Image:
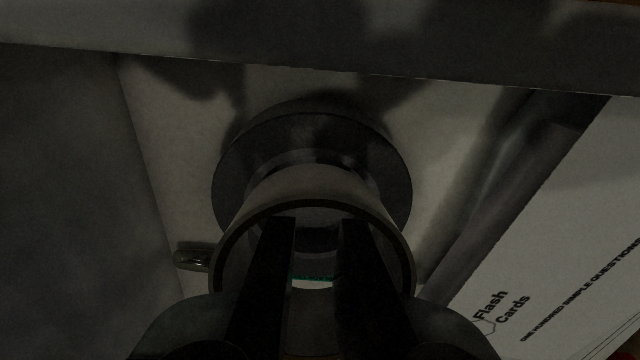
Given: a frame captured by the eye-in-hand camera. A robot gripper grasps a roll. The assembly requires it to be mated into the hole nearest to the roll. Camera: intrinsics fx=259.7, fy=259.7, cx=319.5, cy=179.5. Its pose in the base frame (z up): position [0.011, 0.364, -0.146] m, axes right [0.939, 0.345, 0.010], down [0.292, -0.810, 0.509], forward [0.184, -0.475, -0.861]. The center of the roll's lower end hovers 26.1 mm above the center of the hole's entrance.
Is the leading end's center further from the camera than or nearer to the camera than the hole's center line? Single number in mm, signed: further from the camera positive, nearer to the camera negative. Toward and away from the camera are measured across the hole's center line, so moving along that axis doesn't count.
-11
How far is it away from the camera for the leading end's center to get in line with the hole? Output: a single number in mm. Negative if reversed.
11
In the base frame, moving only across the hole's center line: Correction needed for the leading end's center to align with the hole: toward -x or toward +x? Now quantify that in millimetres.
+x, 3 mm
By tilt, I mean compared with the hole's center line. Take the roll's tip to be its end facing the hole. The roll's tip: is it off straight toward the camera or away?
Away, by 12.8°.
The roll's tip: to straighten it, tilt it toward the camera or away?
Toward, by 12.8°.
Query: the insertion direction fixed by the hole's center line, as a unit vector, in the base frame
[0.00, 0.00, -1.00]
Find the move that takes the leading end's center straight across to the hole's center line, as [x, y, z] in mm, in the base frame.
[3.0, -10.2, 0.0]
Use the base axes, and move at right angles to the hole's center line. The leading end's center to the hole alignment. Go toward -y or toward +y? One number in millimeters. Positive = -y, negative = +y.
10
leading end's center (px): (313, 235)
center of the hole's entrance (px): (312, 210)
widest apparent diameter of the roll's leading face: 149 px
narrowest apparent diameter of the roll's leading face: 132 px
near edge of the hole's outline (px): (313, 156)
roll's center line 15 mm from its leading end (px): (313, 266)
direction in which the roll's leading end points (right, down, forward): [-0.03, -0.31, 0.95]
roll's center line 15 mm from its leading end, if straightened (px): (312, 277)
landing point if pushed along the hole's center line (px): (314, 188)
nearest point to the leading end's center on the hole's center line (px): (311, 260)
